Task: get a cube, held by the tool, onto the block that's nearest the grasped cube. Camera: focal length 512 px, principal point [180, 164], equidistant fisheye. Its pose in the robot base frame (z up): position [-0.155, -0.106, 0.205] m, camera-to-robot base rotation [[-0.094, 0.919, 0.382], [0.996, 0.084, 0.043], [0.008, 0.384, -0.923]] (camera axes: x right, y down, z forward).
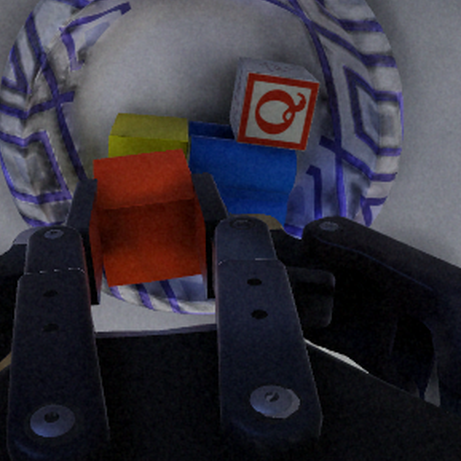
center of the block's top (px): [146, 175]
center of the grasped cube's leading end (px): [141, 191]
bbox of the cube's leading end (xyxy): [92, 148, 186, 231]
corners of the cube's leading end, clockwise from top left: [92, 159], [182, 148], [186, 220], [104, 231]
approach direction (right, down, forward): [-0.01, -0.38, 0.92]
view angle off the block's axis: 24°
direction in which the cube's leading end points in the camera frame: [-0.16, -0.49, 0.86]
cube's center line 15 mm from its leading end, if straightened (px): [138, 212]
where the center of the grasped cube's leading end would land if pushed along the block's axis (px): [145, 168]
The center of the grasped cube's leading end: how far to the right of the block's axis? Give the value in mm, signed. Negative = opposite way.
-0.7
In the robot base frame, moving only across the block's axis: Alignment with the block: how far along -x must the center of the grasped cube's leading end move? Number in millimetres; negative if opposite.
-2.7
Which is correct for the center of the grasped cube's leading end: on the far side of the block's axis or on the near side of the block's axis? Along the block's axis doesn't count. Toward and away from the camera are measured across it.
near side
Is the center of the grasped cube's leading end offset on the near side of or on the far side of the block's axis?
near side
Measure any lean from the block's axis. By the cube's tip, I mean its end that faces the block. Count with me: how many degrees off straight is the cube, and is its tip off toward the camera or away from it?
6 degrees, toward the camera.
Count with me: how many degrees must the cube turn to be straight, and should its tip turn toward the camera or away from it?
6 degrees, away from the camera.
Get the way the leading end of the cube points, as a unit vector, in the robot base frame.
[-0.11, -0.16, -0.98]
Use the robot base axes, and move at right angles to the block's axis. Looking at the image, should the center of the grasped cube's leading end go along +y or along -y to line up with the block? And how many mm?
0.6 mm +y
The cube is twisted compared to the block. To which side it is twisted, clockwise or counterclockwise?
Counterclockwise
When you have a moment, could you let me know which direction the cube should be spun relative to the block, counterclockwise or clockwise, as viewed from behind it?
Clockwise
